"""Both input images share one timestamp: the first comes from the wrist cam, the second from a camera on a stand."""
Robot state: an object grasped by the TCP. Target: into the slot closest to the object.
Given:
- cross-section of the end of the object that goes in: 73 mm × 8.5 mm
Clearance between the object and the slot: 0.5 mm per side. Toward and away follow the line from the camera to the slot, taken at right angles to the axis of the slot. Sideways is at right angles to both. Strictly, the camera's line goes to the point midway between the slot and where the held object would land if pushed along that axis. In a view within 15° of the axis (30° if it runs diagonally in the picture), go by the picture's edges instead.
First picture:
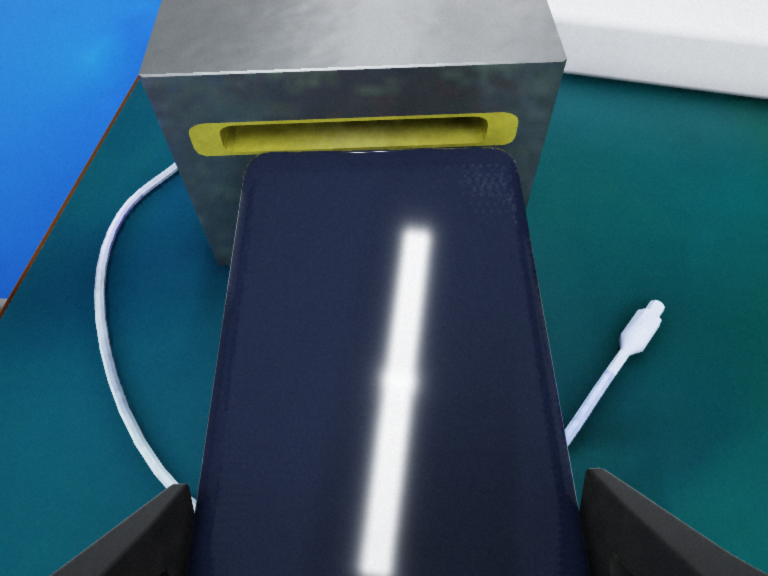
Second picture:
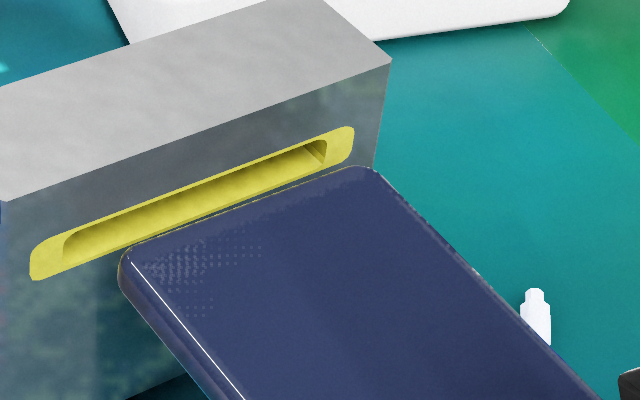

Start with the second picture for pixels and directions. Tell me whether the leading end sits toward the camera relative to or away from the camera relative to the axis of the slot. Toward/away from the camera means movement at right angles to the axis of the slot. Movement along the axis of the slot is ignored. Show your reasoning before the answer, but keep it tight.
The second picture: leading end at [241, 213], slot at [200, 199]
The first picture: leading end at [380, 156], slot at [354, 134]
Let g be the gap along the axis, d the offset away from the second picture's camera, and s the offset to the right in the second picture
s ≈ 4.4 mm
In the second picture it looks 9.0 mm out along the axis: 0.8 g + 0.6 d = 9.0
In the first picture it looks 7.1 mm across the axis (right is positive): 0.63 d + 0.78 s = 7.1
Solving: g = 6.9 mm, d = 5.8 mm
Answer: Away
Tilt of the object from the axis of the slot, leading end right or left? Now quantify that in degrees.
Right, 3°
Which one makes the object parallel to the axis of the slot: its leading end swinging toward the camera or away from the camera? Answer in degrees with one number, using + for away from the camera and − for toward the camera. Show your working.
Leading end at [241, 213]
50 mm back along its center line: [367, 354]
If it were straight, that would be at [373, 345]
The difference has a component of 2.8 px away from the camera
At about 2.3 px/mm, that's 2.8 / 2.3 = 1.2 mm
Its rear end leans asin(1.2 / 50) = 1° that way, so its leading end points toward the camera
Answer: +1
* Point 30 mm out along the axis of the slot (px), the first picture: [355, 216]
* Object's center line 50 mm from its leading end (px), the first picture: [383, 316]
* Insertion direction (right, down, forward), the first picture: [-0.04, -0.83, 0.56]
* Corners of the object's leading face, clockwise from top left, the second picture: [117, 246], [359, 158], [353, 183], [115, 272]
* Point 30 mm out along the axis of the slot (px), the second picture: [276, 275]
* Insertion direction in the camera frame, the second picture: [-0.60, -0.57, 0.56]
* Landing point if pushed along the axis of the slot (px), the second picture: [224, 196]
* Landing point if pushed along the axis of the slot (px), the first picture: [379, 139]
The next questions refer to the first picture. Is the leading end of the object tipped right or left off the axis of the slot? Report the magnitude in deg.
Right, 1°
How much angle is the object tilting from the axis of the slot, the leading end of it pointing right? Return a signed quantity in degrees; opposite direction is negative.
+1
